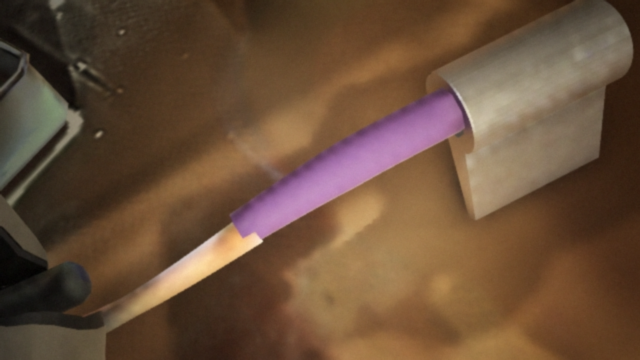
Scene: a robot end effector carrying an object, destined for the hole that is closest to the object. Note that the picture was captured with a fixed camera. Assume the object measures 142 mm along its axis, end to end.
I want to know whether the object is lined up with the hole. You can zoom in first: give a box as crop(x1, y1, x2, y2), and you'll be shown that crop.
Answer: crop(280, 10, 480, 210)
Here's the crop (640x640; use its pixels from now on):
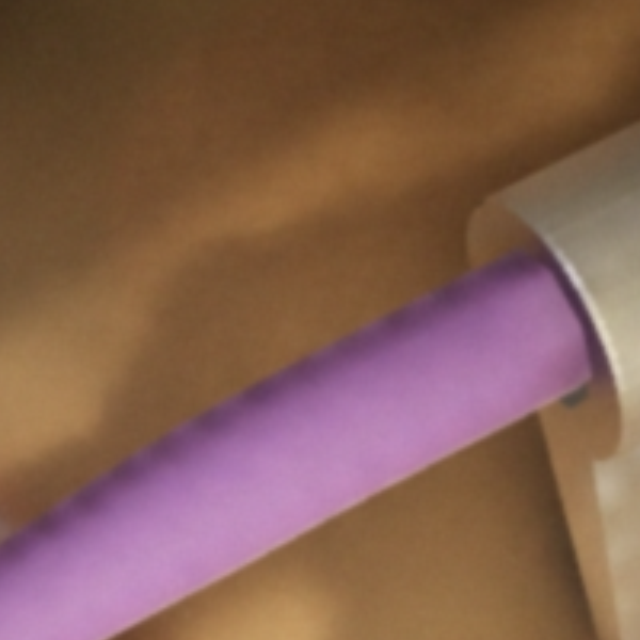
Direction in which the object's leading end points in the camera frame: [0.89, -0.46, 0.03]
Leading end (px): (549, 318)
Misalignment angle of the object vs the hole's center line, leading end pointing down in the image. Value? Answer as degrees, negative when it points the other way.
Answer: -1
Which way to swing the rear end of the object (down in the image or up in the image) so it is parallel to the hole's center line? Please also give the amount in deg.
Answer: Up, 1°
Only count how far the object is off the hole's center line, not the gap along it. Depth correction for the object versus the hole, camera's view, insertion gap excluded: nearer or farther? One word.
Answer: farther
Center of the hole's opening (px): (540, 333)
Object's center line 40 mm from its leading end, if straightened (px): (111, 538)
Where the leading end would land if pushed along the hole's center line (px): (556, 314)
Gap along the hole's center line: 0.7 mm
